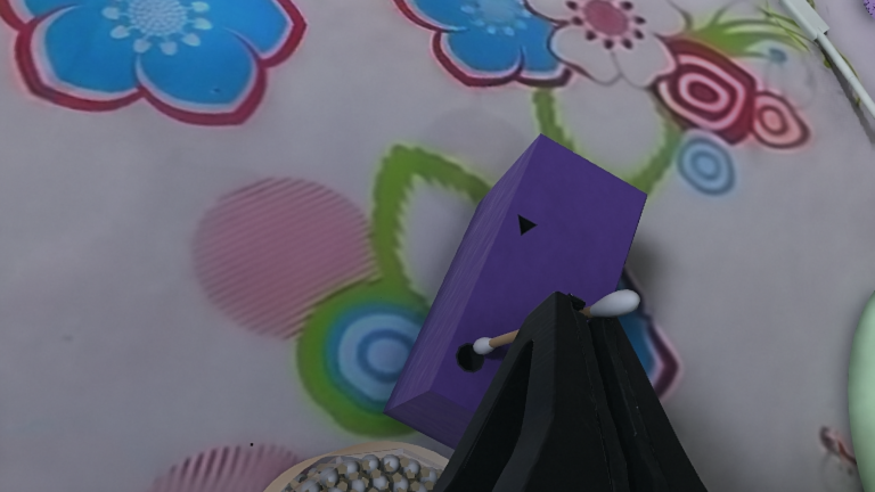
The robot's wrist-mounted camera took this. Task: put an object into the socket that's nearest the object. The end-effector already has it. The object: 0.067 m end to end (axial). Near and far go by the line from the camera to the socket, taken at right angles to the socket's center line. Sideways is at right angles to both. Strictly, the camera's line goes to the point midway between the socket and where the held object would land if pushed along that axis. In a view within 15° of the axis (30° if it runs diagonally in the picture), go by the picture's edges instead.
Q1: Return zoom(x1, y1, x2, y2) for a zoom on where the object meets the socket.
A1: zoom(430, 280, 550, 400)
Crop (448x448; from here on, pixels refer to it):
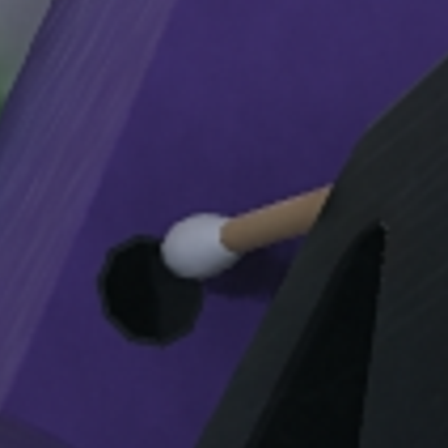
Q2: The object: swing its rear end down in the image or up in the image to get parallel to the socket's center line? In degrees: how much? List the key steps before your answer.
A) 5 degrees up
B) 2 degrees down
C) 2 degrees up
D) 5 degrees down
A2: Leading end at [178, 253]
20 mm back along its center line: [303, 215]
If it were straight, that would be at [292, 189]
The difference has a component of 28.1 px down in the image
At about 17.05 px/mm, that's 28.1 / 17.05 = 1.6 mm
Its rear end leans asin(1.6 / 20) = 5° that way, so its leading end points up in the image
Final answer: A
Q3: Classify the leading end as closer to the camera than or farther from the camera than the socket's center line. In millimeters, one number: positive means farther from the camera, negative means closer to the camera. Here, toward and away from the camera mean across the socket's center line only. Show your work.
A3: Leading end at [178, 253], socket at [150, 290]
Gap along the axis ≈ 2.3 mm
Pushed straight in, it lands at [166, 260]
Its miss has a component of 28.5 px farther from the camera
Scale that way ≈ 13.67 px/mm
Offset = 28.5 / 13.67 = 2.1 mm
Final answer: 2.1
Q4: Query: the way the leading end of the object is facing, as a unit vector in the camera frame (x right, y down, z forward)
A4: [-0.32, 0.25, 0.91]
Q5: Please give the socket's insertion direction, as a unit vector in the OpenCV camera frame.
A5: [-0.29, 0.33, 0.90]
